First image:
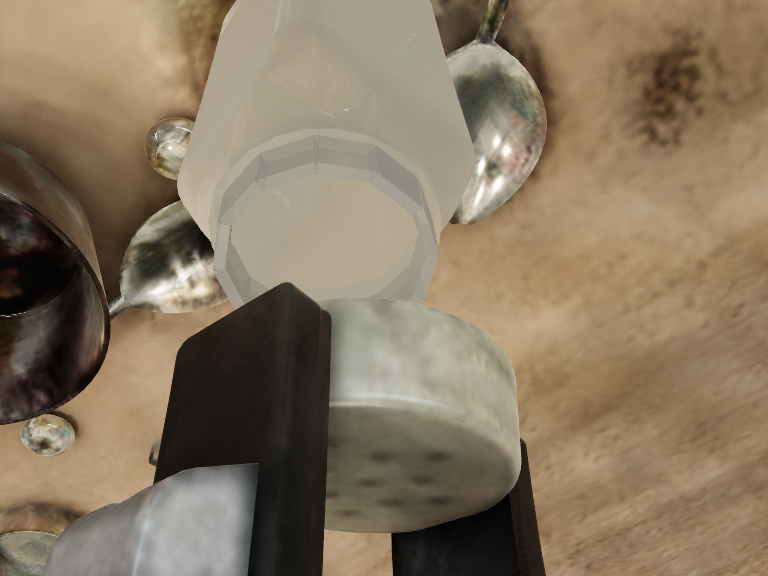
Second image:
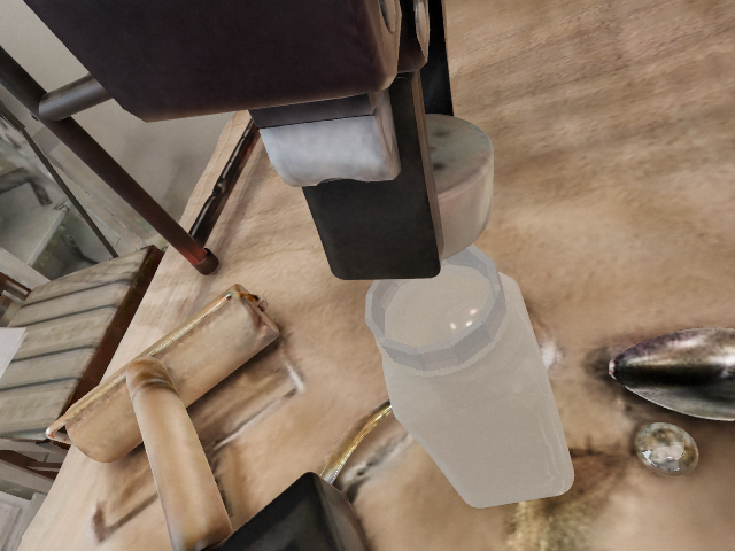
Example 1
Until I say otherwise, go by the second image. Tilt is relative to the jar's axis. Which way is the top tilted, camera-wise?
Away from the camera.
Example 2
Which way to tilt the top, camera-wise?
Toward the camera.
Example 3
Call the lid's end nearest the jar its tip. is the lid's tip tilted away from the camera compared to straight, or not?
no
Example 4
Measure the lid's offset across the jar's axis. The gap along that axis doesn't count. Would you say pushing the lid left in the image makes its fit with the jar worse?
No
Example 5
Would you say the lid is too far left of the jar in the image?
No
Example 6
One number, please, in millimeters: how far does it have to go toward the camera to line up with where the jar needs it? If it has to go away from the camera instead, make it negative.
+9 mm
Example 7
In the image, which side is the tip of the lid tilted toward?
Left
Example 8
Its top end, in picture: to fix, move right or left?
left
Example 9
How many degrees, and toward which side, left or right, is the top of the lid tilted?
16 degrees, right
